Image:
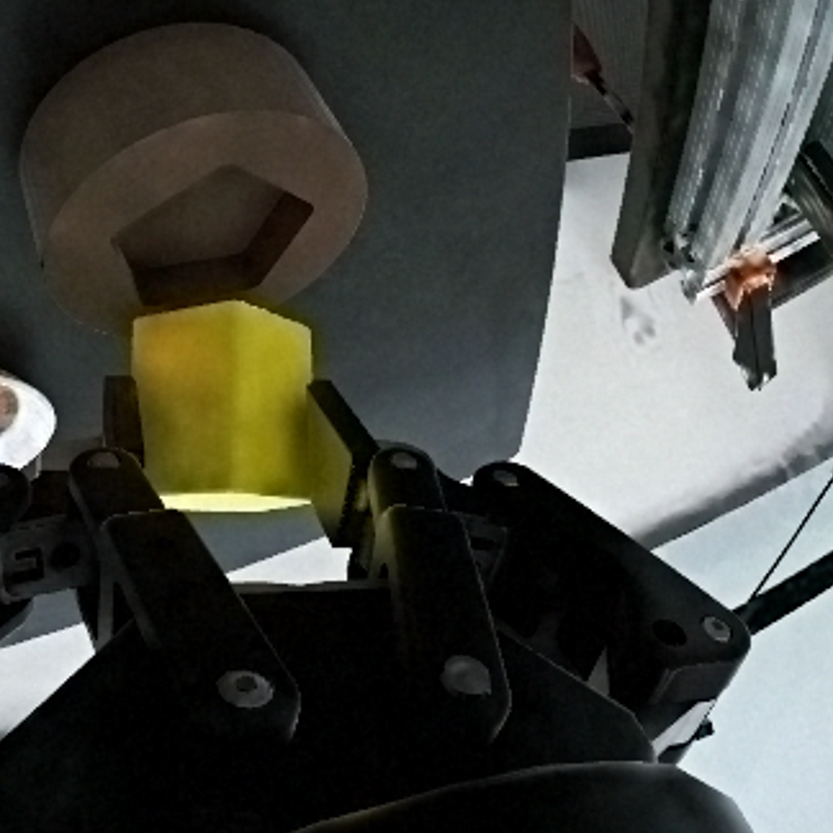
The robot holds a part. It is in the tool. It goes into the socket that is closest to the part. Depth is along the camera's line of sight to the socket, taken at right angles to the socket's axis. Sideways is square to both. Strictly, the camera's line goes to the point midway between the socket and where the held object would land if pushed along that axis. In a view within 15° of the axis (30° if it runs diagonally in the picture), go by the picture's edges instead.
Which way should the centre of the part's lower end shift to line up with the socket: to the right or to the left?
right
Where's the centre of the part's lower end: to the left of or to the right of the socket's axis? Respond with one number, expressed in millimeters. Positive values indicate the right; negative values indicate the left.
-5.8
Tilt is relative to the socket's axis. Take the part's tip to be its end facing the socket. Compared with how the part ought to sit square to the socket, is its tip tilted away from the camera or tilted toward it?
Toward it
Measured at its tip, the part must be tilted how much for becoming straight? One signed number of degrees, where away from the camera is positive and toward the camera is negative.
+10°
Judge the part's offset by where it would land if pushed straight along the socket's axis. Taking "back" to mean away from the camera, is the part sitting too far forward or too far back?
too far back
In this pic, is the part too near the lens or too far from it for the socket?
Too far
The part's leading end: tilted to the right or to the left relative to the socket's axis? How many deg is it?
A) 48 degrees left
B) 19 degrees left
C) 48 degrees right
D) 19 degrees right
D
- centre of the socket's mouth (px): (212,243)
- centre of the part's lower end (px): (219,331)
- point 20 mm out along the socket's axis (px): (242,317)
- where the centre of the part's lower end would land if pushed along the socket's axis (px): (206,297)
